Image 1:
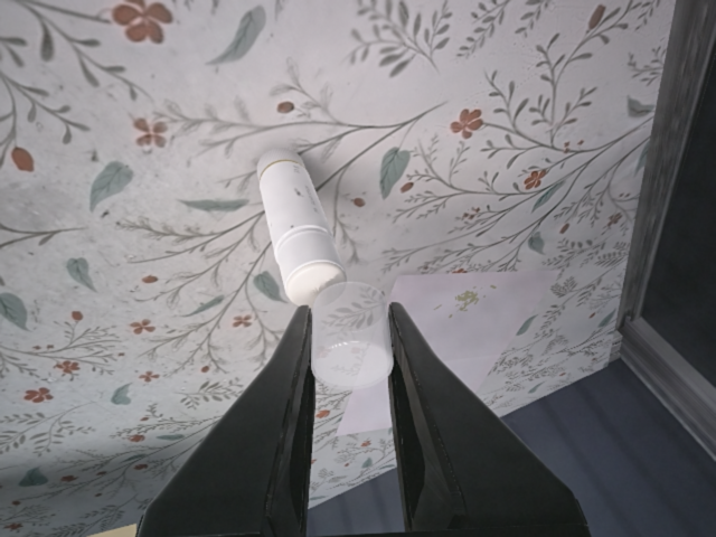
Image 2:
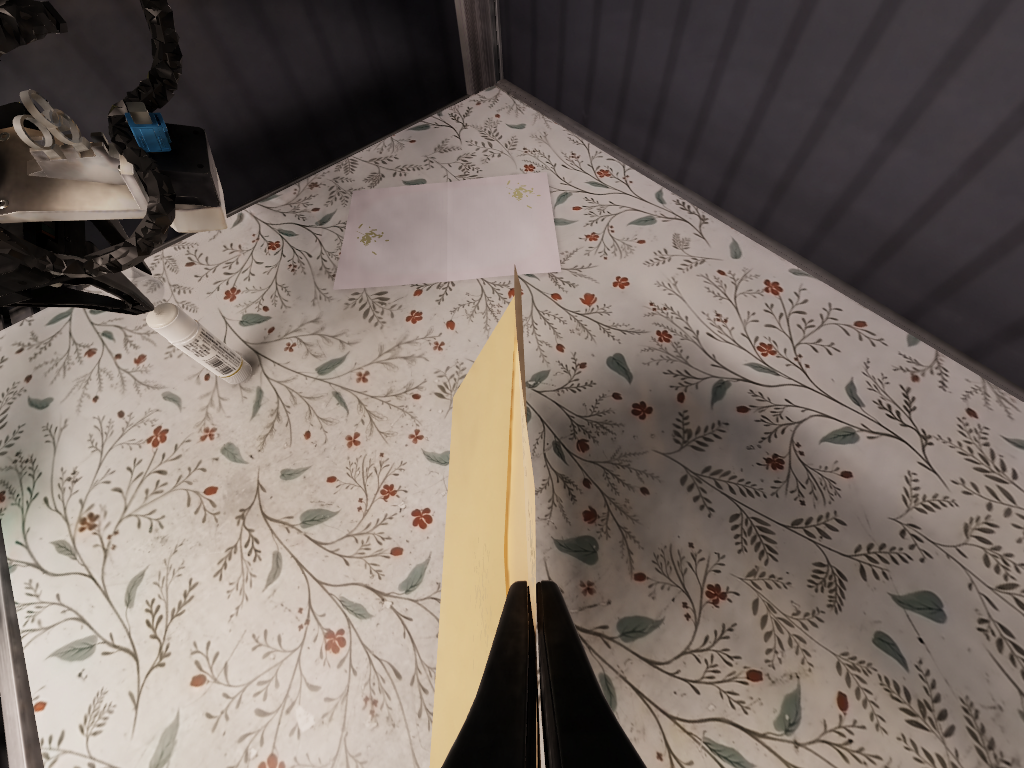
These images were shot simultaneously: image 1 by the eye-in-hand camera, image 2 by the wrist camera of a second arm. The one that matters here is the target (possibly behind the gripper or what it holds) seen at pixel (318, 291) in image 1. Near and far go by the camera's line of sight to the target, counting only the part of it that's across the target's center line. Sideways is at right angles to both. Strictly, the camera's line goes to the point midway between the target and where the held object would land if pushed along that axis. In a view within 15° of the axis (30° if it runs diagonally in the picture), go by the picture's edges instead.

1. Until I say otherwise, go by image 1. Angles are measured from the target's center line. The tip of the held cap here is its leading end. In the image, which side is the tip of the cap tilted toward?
Right
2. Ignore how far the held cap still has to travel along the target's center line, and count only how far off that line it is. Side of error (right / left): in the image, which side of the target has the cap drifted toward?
Right
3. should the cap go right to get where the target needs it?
no
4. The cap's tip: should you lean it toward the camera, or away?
toward
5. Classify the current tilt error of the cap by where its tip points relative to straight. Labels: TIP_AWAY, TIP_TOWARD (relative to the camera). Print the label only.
TIP_AWAY
